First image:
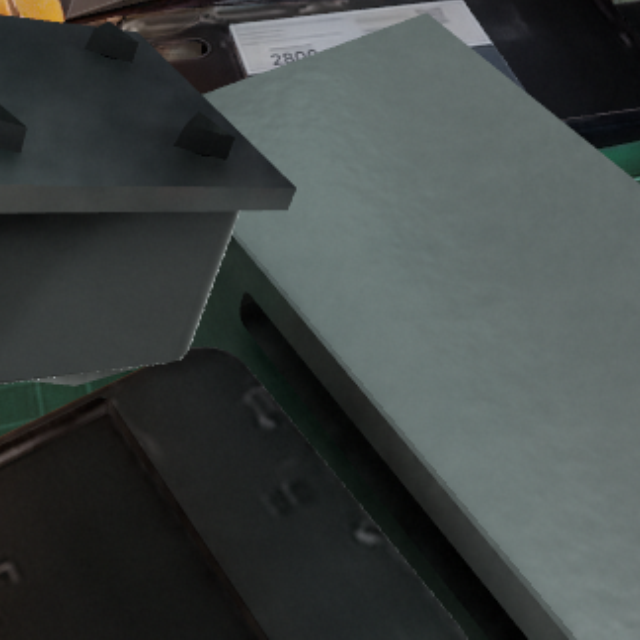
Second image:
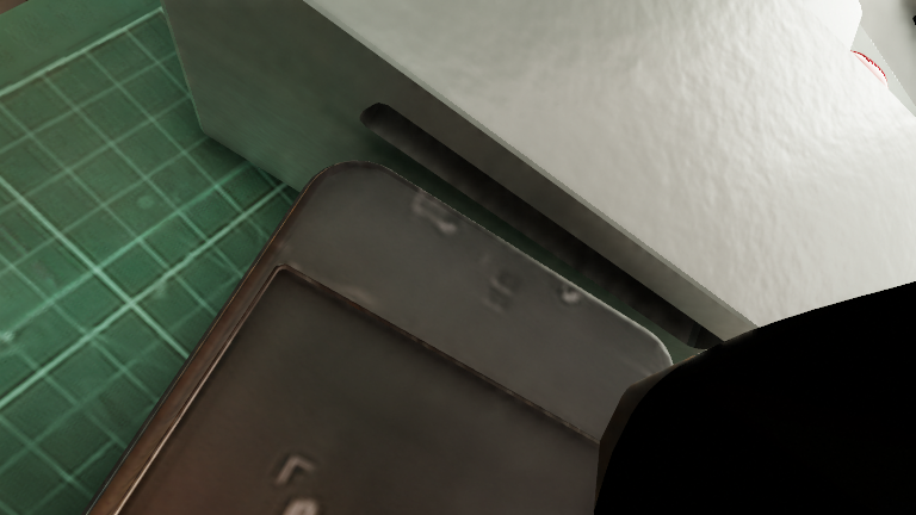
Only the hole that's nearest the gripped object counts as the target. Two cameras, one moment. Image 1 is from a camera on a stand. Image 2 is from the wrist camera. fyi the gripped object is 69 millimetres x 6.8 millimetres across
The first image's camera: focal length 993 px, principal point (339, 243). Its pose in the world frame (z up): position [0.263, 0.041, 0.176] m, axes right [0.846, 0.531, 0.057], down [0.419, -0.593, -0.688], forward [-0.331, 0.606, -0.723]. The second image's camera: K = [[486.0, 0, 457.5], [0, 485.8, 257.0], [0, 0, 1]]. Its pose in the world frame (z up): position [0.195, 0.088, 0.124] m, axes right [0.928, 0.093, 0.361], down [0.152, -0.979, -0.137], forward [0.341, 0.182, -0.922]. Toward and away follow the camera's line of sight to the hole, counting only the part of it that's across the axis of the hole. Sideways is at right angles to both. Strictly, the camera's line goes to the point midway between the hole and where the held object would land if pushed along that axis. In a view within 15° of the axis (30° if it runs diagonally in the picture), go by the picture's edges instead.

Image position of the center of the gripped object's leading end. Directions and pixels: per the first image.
(348, 488)
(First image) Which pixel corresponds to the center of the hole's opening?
(378, 476)
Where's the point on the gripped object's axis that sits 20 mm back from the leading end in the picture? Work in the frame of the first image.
(222, 563)
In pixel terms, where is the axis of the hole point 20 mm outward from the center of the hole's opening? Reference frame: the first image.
(250, 553)
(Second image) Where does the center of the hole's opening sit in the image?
(559, 242)
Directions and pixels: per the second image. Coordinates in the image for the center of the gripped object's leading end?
(523, 251)
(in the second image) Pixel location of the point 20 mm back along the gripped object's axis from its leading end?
(469, 361)
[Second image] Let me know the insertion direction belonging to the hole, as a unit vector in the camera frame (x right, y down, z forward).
[0.45, -0.84, 0.30]
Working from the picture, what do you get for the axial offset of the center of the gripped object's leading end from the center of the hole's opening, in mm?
2.5
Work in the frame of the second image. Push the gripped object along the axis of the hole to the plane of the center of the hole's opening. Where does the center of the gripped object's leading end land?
(529, 238)
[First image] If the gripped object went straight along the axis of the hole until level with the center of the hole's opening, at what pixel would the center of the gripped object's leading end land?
(363, 479)
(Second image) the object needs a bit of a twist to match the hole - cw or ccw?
cw
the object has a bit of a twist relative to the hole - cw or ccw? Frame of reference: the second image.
ccw
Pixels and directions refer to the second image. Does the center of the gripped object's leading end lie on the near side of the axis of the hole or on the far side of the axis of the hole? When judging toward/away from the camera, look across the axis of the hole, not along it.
Far side
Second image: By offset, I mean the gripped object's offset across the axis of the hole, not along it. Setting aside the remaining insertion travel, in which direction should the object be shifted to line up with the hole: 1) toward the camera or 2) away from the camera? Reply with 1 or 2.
1
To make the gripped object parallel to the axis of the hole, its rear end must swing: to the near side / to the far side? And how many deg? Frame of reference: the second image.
0 degrees
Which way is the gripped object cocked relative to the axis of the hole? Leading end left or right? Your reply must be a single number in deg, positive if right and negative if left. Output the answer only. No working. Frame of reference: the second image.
0
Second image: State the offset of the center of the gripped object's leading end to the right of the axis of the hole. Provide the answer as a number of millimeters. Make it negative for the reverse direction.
-4.6
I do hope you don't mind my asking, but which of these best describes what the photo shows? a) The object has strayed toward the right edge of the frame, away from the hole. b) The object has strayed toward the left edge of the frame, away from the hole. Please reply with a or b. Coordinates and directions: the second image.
b
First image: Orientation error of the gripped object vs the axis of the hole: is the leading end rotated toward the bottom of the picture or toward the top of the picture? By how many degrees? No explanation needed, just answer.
0 degrees
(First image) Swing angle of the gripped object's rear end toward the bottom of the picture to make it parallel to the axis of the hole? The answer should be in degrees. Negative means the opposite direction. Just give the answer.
0
